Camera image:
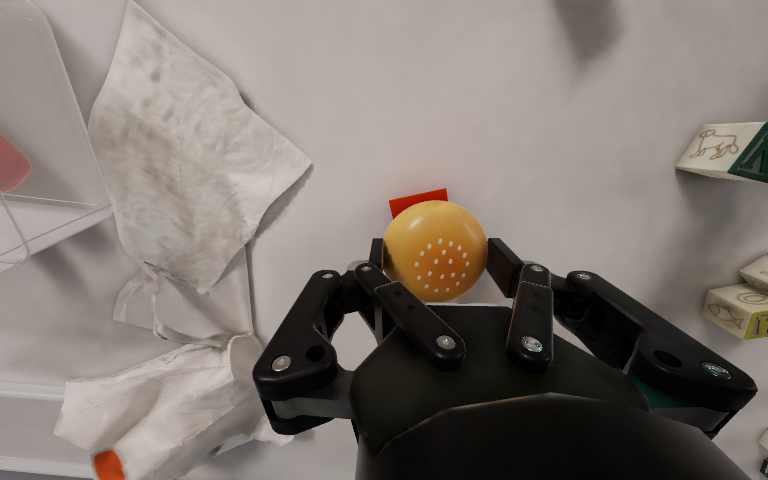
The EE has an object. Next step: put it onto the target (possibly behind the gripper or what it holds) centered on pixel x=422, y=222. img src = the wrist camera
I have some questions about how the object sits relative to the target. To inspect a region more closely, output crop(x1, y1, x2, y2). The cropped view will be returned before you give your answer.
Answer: crop(320, 120, 530, 330)
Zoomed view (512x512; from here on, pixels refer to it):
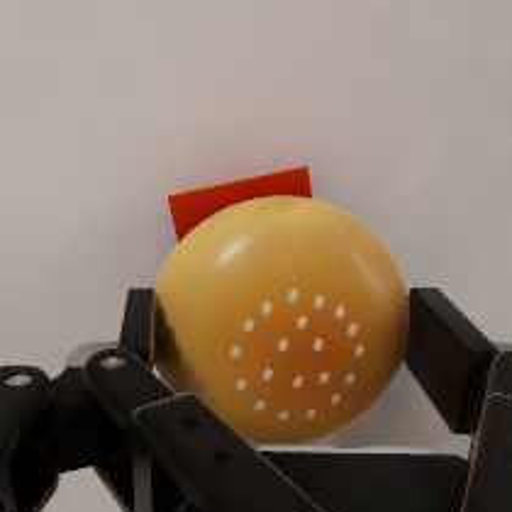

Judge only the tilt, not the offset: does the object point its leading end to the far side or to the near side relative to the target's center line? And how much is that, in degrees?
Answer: Far side, 7°

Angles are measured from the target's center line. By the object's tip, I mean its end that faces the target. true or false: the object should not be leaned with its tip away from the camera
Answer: true
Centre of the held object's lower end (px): (276, 325)
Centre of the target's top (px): (249, 249)
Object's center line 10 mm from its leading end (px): (282, 336)
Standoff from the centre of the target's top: 8.1 mm
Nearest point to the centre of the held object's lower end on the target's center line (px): (252, 259)
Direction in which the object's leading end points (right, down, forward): [0.02, -0.26, 0.97]
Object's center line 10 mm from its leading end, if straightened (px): (281, 341)
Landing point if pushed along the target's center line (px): (272, 313)

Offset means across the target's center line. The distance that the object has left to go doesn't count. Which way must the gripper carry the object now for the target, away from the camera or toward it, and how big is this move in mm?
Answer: Toward the camera, 21.6 mm.

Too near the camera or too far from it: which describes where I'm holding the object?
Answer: Too far from it.
